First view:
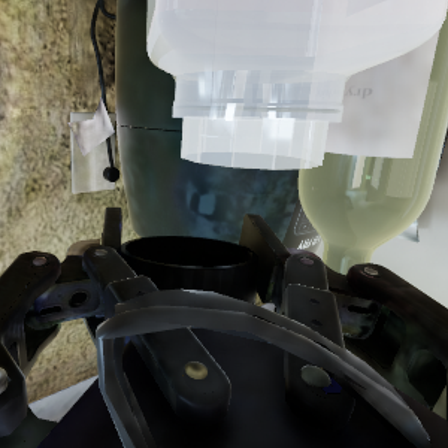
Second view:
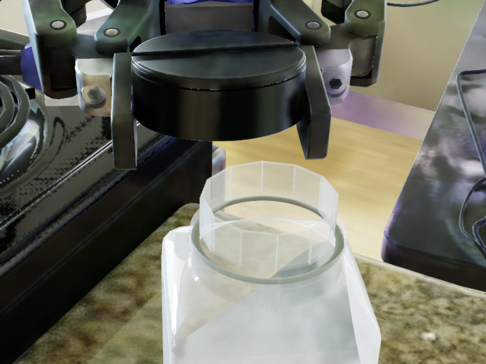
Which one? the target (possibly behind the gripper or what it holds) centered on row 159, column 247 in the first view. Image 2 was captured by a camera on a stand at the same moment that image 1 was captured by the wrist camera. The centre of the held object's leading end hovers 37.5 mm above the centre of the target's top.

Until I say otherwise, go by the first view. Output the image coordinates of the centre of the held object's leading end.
(187, 249)
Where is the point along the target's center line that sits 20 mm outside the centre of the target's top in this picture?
(242, 211)
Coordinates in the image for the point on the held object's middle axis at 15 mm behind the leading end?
(185, 285)
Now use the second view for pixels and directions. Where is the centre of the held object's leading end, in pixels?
(219, 110)
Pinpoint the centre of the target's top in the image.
(269, 196)
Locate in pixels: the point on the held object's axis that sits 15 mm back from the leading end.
(218, 65)
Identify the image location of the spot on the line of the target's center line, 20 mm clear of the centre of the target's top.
(272, 146)
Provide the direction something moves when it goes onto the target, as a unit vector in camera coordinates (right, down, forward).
[-0.03, 0.85, 0.53]
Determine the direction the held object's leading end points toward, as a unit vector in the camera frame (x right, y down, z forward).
[0.00, 0.91, 0.41]
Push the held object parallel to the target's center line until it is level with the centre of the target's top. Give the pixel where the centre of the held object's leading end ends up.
(217, 206)
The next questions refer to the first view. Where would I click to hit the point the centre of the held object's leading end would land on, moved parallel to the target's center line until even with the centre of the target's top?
(193, 156)
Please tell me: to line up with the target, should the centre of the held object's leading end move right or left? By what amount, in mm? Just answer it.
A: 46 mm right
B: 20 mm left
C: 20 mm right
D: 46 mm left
C
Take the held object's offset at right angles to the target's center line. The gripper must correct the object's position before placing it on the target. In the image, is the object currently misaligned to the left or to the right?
To the left
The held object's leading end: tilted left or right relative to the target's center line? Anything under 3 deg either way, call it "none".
none
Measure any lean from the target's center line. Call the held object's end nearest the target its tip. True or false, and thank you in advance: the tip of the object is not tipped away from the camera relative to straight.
False
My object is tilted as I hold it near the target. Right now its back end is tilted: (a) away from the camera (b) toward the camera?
b
